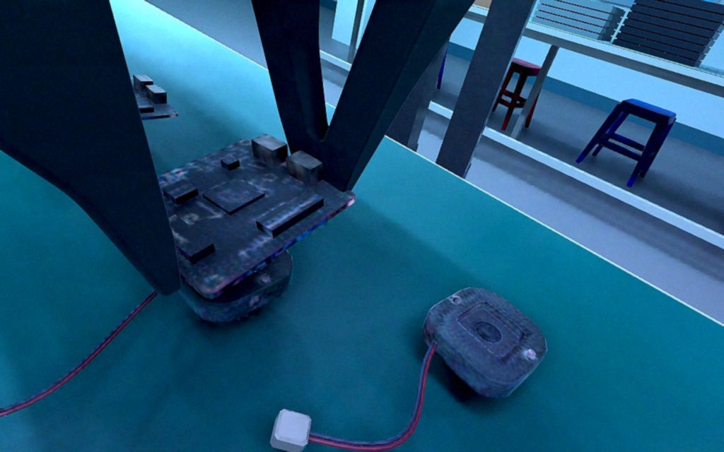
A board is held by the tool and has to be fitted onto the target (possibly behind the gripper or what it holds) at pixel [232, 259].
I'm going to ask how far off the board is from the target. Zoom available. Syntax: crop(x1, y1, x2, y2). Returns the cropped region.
crop(0, 32, 420, 452)
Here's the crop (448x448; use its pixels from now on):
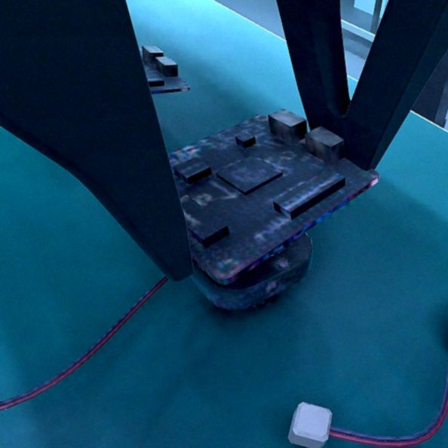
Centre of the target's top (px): (247, 242)
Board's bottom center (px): (249, 184)
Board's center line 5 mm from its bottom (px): (245, 164)
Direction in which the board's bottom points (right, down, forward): [-0.05, 0.77, 0.64]
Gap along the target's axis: 15 mm
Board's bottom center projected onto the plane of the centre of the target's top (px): (247, 241)
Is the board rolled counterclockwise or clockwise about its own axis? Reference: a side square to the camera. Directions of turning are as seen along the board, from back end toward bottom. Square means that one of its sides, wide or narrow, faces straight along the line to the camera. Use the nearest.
Counterclockwise
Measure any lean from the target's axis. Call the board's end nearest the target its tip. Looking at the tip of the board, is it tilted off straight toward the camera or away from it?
Away
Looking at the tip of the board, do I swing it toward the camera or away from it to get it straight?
Toward
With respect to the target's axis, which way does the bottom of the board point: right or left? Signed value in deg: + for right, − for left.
10
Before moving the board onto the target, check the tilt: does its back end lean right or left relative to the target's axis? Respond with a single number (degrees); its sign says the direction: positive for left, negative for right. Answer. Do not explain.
10
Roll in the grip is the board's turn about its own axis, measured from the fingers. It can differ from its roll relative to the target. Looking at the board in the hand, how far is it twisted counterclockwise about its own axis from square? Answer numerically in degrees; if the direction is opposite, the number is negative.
6
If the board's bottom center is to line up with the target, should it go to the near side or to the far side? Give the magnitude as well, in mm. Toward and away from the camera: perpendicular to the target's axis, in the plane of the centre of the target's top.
0 mm
